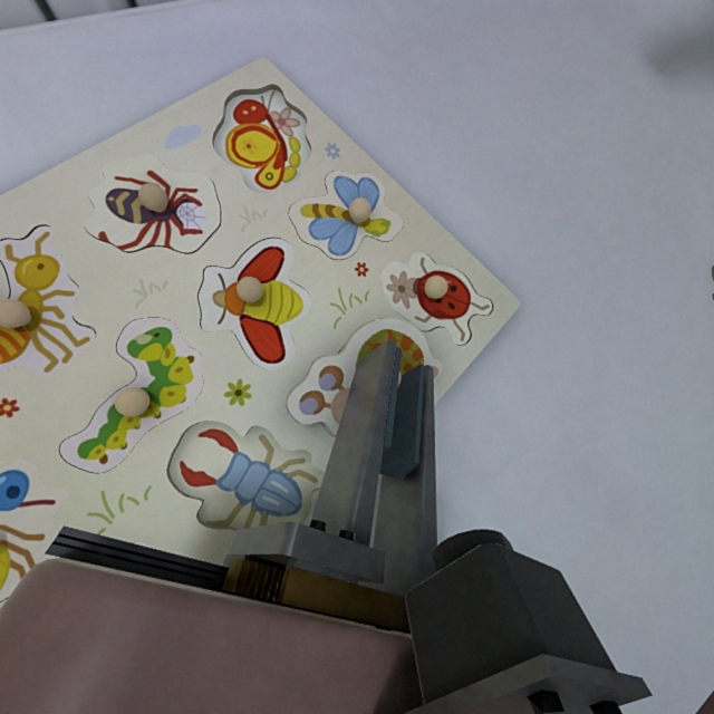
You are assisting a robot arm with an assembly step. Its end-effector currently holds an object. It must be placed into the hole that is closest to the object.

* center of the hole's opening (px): (360, 389)
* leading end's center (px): (367, 382)
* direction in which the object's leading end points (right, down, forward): [-0.34, -0.15, 0.93]

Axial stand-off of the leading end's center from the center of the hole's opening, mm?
Can't tell exactly when looking along the axis: roughly 9 to 26 mm. A side view would settle it.

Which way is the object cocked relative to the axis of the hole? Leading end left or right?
left

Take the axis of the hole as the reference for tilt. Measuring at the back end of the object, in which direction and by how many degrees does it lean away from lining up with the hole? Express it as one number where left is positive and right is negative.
-11°

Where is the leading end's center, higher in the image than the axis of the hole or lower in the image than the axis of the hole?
higher

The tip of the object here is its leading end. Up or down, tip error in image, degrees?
Up 21°

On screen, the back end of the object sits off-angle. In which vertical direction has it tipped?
Down
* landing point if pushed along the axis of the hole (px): (360, 387)
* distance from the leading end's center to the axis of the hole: 1.3 mm
